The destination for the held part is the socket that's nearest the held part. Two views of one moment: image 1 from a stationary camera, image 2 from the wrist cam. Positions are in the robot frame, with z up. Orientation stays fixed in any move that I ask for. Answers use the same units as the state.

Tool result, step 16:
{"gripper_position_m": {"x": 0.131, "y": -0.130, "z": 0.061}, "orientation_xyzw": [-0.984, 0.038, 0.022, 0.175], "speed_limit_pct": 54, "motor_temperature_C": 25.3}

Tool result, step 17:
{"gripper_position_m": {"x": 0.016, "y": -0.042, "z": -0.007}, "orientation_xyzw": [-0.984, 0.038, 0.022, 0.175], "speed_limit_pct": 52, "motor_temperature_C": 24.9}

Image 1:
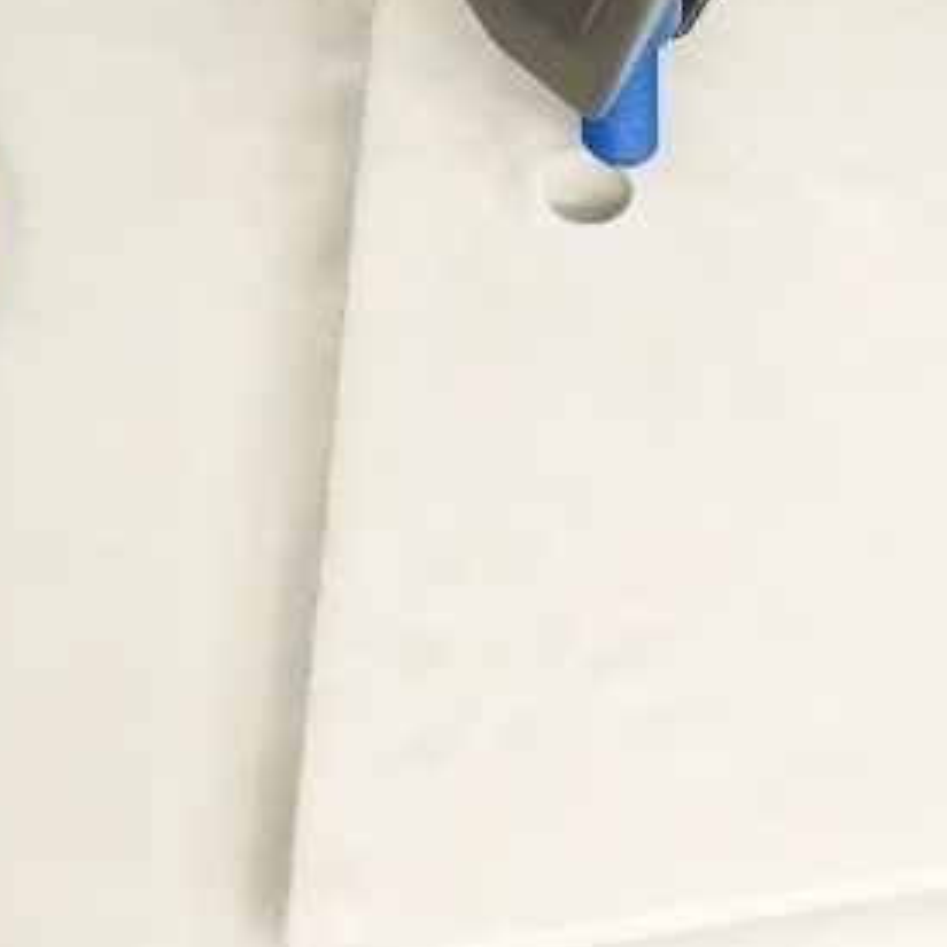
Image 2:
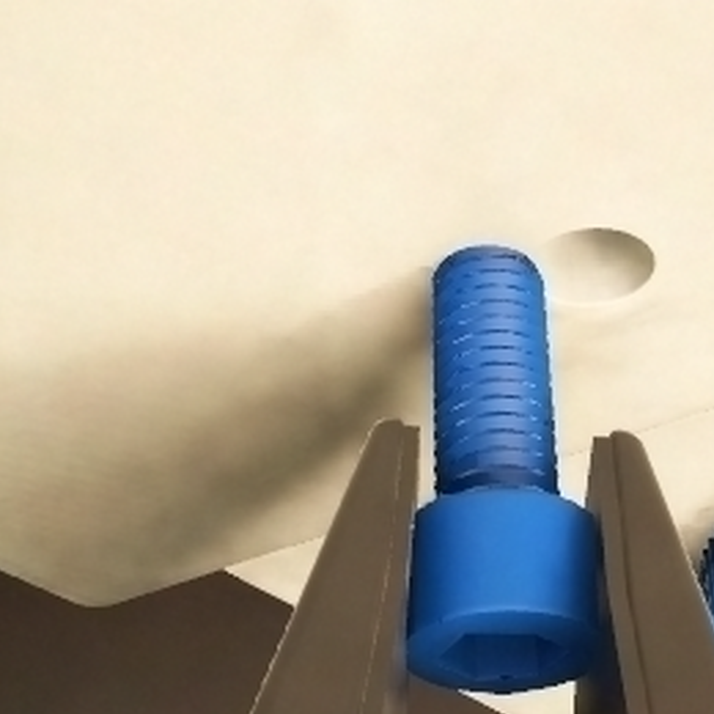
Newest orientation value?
[-0.984, 0.038, 0.022, 0.175]
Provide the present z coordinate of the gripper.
-0.007
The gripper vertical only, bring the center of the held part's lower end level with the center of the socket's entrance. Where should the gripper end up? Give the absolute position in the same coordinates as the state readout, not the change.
{"x": 0.016, "y": -0.042, "z": -0.007}
